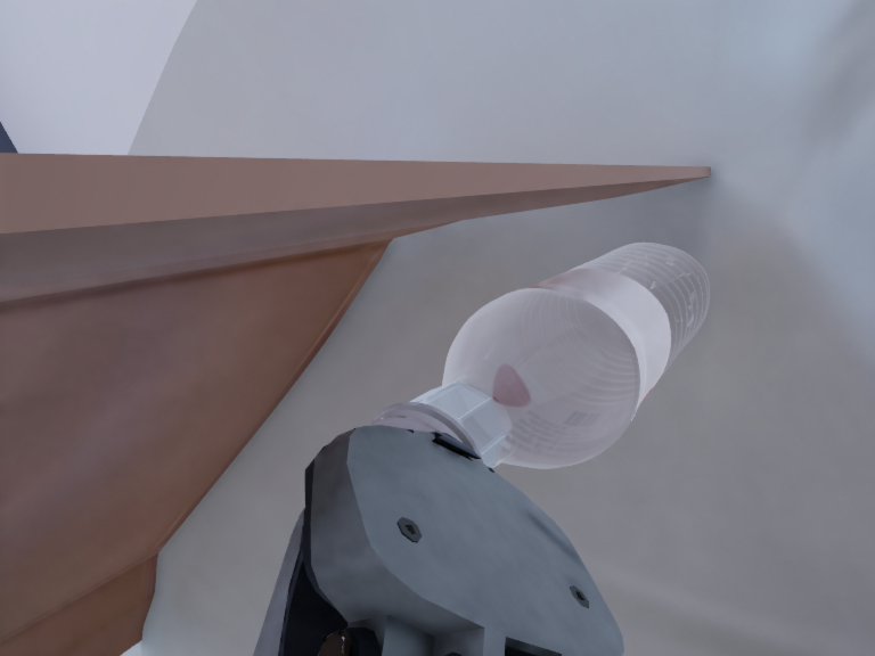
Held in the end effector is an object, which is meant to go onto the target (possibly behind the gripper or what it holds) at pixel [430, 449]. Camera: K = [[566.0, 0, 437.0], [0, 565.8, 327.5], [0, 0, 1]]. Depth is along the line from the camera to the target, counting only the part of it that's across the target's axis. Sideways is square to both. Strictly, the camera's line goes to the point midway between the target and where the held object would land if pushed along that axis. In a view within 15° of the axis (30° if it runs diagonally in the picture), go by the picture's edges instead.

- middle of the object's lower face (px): (423, 462)
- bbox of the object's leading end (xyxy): [368, 402, 485, 520]
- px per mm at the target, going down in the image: 3.9
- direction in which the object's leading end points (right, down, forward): [0.45, -0.30, 0.84]
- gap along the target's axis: 3 mm
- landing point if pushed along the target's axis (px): (430, 457)
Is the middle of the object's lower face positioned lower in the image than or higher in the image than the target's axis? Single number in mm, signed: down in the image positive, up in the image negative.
2
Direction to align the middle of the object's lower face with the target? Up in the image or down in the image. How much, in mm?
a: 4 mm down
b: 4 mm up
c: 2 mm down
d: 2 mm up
d
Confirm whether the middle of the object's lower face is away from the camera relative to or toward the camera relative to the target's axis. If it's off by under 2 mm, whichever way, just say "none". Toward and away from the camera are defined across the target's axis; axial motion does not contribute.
none
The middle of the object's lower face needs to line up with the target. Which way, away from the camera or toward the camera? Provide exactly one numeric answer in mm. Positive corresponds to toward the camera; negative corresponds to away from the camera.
2
